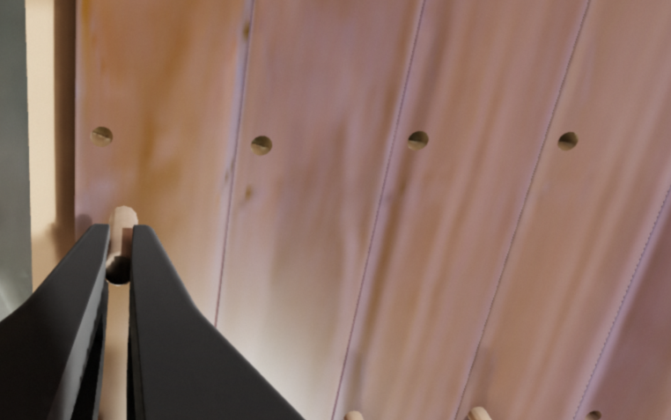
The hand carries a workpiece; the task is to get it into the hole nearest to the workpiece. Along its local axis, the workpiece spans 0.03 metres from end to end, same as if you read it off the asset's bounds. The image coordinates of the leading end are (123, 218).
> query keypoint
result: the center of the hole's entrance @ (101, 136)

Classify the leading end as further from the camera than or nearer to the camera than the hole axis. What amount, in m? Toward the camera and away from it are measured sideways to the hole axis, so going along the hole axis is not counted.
further, 0.003 m

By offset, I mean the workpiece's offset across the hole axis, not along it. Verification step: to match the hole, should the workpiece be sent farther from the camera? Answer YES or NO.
NO

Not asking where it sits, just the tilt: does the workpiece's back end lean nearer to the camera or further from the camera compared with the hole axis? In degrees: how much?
nearer, 17°

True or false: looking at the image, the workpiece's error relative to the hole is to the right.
True

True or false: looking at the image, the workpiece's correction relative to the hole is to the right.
False

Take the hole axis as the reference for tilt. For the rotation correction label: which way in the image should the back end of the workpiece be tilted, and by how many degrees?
Right, 3°

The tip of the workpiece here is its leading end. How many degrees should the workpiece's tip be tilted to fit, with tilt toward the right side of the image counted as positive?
-3°

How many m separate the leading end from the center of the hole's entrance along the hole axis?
0.031 m

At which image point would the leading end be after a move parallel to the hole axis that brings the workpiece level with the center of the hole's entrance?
(121, 149)

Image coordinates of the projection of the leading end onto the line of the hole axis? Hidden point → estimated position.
(99, 204)
